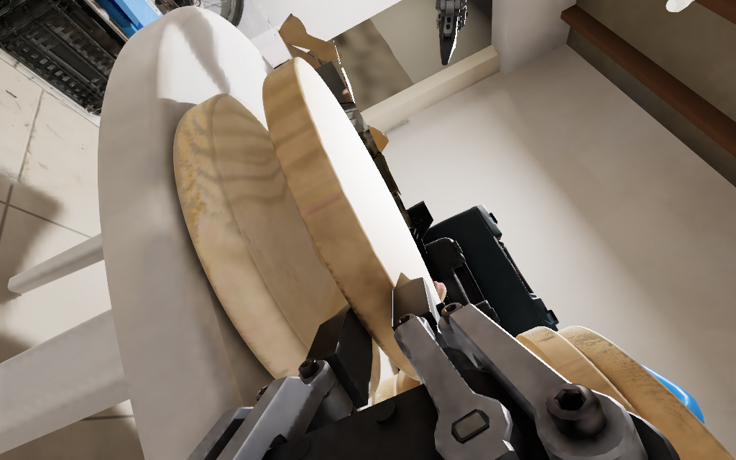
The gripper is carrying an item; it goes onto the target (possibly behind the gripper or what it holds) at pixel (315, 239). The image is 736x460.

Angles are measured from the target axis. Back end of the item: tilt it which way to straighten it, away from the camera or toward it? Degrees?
Away from the camera, 5°
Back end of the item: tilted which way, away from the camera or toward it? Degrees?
Toward the camera, 5°
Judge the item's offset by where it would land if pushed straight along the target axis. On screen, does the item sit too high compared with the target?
No
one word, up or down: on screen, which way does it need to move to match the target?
up
